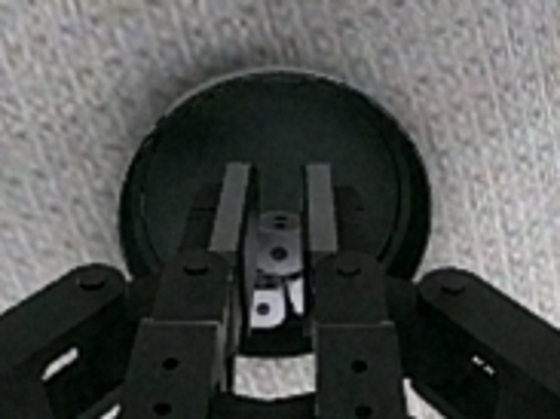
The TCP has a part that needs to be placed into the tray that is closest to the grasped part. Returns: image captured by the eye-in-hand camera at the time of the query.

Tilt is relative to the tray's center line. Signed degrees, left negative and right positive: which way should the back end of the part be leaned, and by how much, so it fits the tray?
+9.1°
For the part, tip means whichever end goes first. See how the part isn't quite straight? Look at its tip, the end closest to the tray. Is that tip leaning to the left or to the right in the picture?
Right
